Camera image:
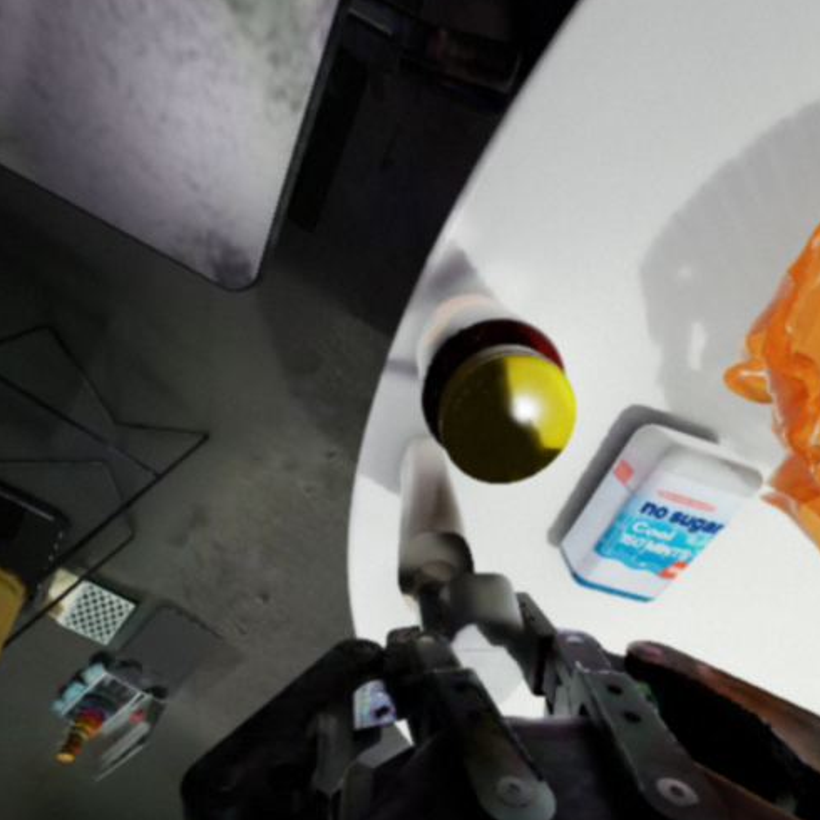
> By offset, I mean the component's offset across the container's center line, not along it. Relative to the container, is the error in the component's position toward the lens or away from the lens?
Away from the lens
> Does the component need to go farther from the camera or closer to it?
Closer to the camera, by 3.2 mm.
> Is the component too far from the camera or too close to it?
Too far from the camera, by 3.2 mm.
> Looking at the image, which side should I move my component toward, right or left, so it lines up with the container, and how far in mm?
Left, 12.2 mm
